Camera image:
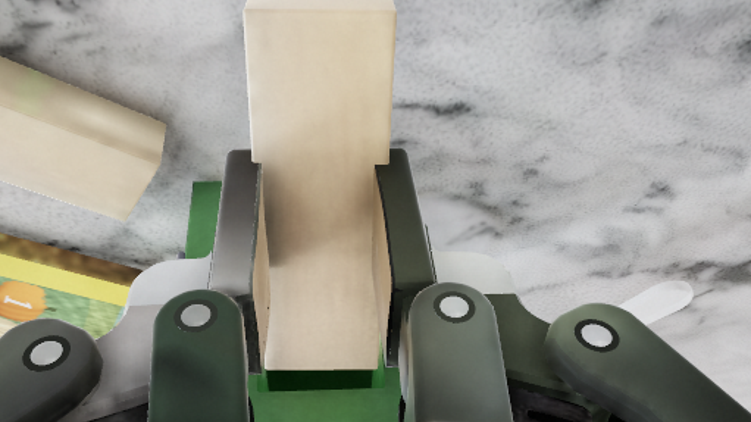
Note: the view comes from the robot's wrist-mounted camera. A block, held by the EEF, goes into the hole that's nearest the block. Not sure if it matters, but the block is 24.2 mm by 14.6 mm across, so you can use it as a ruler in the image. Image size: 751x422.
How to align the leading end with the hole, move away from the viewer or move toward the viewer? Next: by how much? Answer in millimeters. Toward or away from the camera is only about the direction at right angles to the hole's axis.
0 mm

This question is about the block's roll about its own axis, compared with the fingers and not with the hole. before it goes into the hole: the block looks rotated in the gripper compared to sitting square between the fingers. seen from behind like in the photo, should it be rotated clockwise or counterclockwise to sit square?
counterclockwise

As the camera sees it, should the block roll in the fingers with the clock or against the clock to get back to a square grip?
against the clock

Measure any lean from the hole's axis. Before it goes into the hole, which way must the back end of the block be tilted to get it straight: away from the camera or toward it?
The back end must be tilted 19.0° toward the camera.

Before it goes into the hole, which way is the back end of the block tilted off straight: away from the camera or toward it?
The back end is tilted 19.0° away from the camera.

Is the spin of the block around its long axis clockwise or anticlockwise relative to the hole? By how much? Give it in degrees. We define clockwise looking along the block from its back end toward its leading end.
1.8° clockwise

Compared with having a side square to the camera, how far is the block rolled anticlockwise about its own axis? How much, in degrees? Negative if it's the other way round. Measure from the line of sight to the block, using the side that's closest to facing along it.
-0.4

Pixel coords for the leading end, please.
(321, 348)

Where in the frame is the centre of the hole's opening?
(320, 353)

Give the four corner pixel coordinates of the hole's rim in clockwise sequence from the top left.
(258, 320), (378, 316), (385, 388), (256, 392)

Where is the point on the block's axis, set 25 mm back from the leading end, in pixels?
(321, 254)

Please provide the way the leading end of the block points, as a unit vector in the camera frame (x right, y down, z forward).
[-0.01, 0.84, 0.54]

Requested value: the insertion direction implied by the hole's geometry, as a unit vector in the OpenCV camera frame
[-0.01, 0.62, 0.79]

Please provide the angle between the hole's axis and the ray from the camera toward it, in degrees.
30.2

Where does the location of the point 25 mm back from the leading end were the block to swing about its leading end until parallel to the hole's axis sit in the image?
(320, 282)

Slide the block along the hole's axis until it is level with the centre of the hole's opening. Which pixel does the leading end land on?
(321, 354)
